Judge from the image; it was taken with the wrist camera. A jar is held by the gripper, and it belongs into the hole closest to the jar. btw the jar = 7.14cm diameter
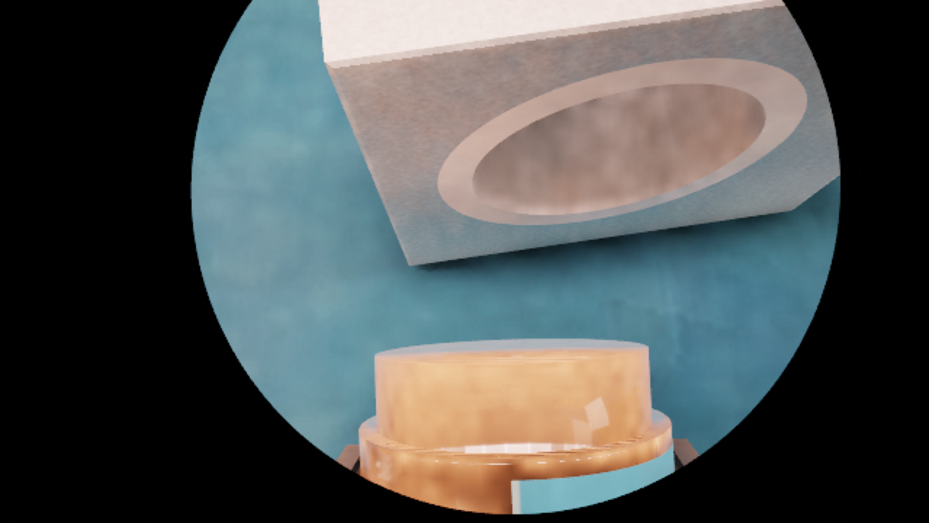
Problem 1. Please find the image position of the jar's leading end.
(509, 349)
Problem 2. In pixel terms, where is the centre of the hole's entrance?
(613, 162)
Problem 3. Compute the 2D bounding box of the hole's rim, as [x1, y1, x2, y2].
[472, 83, 765, 214]
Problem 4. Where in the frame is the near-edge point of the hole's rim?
(617, 92)
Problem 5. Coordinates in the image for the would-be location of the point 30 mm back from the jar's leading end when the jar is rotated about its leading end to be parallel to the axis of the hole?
(531, 482)
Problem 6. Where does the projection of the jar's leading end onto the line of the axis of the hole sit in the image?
(650, 328)
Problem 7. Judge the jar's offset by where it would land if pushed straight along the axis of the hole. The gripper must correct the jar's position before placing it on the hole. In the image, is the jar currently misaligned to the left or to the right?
To the left
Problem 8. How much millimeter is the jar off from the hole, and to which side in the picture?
33.2 mm to the left
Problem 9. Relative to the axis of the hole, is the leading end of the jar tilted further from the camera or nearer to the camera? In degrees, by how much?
nearer, 12 degrees
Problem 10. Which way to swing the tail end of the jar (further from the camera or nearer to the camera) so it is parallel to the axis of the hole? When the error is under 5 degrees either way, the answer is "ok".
nearer
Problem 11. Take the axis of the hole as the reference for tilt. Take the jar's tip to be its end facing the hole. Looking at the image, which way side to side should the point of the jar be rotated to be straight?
Left
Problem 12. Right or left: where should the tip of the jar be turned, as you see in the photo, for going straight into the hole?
left
